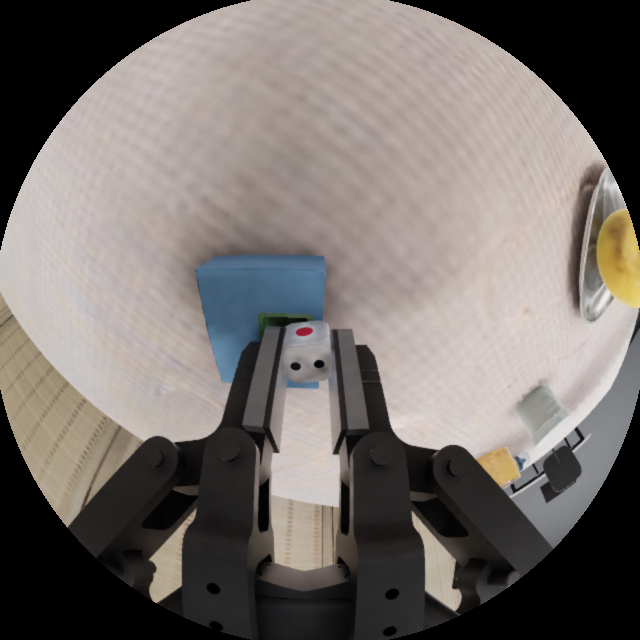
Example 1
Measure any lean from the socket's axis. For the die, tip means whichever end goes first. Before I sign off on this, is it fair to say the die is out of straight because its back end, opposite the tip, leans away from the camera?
No
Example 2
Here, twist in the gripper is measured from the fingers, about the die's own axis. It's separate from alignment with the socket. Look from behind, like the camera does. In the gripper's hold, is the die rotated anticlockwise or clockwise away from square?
It's rotated anticlockwise by 9 degrees.
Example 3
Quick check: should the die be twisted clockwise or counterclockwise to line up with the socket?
clockwise
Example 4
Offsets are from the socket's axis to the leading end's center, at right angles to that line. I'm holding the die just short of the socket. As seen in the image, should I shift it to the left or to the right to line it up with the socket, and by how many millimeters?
To the left, 9 mm
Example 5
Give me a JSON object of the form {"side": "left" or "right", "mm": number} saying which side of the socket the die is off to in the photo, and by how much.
{"side": "right", "mm": 9}
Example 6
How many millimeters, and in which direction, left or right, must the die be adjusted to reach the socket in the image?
9 mm, left
